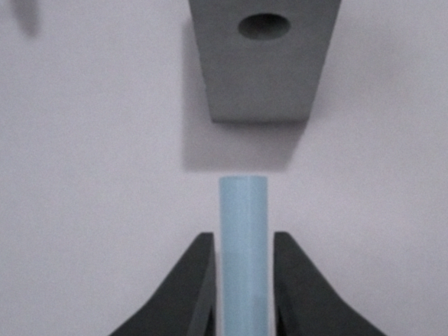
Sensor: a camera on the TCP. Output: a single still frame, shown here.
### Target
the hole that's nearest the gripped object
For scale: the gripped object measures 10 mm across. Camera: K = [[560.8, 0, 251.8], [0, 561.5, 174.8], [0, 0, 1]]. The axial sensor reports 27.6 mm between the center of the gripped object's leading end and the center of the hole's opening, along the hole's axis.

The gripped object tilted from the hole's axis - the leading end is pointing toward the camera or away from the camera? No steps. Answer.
toward
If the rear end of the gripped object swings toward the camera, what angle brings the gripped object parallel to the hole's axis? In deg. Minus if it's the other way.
10
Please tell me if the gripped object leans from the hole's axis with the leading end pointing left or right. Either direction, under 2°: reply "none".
none
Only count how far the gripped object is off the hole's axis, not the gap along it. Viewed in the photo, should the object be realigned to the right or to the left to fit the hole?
Right
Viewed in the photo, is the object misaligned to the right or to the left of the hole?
Left
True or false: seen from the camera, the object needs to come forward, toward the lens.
True
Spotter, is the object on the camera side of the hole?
No
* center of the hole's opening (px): (264, 27)
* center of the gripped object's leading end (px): (242, 175)
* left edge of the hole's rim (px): (237, 28)
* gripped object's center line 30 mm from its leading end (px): (245, 328)
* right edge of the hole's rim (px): (291, 26)
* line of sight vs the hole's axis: 60°
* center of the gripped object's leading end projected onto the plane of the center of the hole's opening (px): (239, 49)
